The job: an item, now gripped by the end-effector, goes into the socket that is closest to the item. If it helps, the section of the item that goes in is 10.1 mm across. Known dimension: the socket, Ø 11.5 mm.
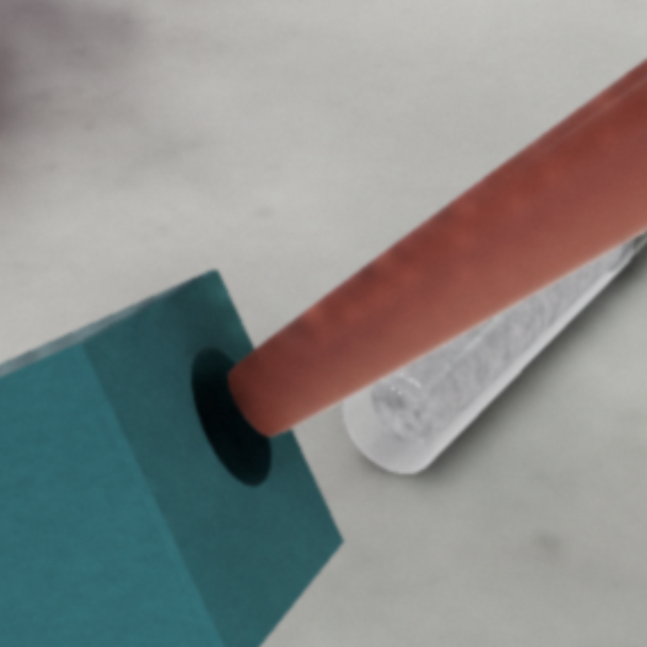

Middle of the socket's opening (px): [232, 416]
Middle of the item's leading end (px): [241, 409]
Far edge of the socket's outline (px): [259, 404]
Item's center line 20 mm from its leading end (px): [454, 272]
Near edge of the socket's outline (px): [202, 428]
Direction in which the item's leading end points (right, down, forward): [-0.82, 0.54, 0.19]
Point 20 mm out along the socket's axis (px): [461, 321]
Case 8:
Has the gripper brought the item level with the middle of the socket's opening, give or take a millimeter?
Yes
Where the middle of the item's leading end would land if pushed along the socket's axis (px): [232, 413]
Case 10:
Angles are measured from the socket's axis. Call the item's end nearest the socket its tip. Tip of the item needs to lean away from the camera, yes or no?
Yes
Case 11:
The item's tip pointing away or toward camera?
toward
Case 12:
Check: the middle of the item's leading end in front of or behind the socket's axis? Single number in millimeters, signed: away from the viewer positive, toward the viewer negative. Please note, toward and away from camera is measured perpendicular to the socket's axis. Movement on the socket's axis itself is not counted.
0.3
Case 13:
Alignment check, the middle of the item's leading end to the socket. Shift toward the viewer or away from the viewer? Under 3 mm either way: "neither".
neither
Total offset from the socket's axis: 0.3 mm
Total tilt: 11°
